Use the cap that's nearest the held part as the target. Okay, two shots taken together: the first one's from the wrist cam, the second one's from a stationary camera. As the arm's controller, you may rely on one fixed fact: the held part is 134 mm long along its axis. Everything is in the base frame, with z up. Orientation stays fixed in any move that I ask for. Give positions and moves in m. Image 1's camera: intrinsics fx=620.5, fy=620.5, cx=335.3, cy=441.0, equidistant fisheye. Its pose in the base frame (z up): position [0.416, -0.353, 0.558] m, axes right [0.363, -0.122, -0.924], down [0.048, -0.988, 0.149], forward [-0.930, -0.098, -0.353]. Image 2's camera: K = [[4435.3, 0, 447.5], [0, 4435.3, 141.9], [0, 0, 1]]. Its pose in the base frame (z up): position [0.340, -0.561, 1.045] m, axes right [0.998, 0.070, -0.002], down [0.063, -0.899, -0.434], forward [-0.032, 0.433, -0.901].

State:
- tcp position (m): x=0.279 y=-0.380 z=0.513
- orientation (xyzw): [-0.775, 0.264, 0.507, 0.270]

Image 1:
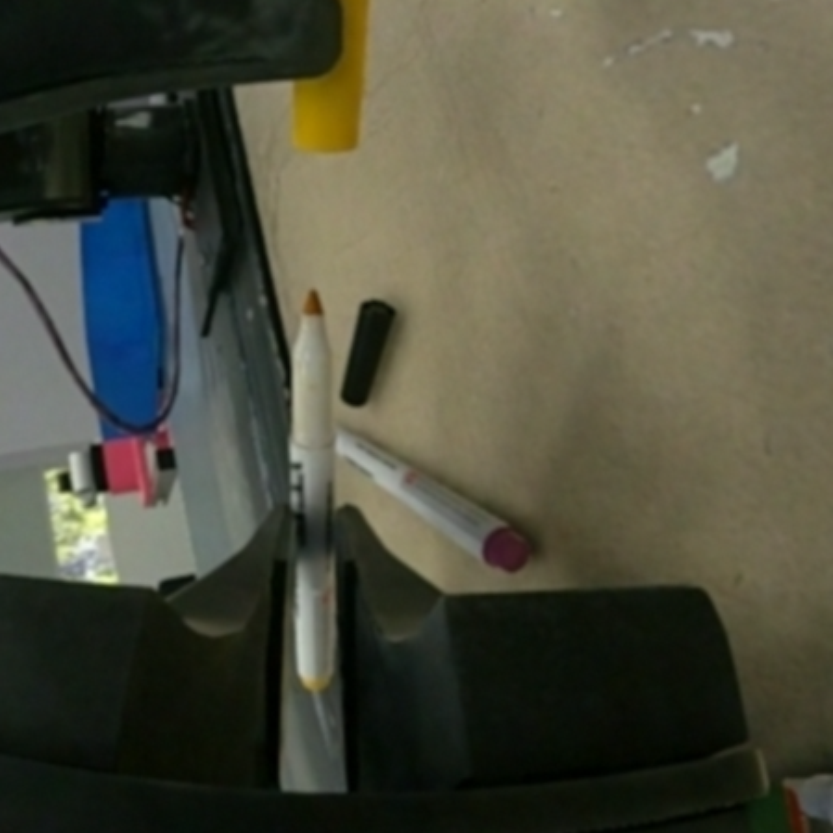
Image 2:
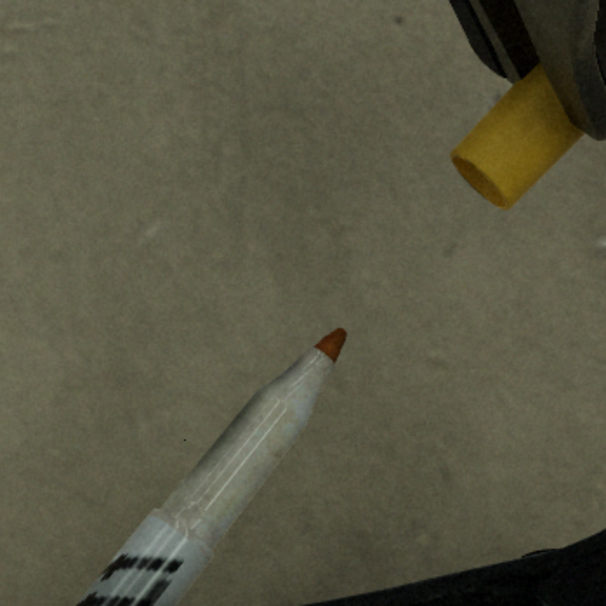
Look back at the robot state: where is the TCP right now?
x=0.279 y=-0.380 z=0.513
